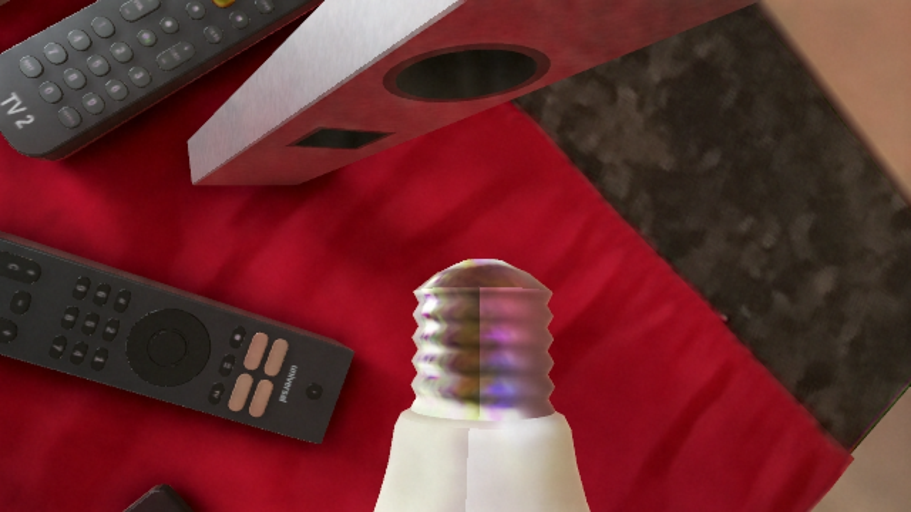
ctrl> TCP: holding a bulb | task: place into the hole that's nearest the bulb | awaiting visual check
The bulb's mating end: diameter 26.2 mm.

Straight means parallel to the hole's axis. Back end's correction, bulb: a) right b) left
a

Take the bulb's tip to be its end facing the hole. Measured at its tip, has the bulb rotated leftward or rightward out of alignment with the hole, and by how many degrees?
Rightward, 6°

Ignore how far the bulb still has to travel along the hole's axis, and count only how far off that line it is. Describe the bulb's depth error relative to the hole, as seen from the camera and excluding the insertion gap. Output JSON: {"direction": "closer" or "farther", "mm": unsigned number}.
{"direction": "closer", "mm": 4.9}

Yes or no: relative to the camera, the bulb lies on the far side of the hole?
No

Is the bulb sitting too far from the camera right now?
No

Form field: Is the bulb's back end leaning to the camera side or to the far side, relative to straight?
The back end leans 11° to the camera side.
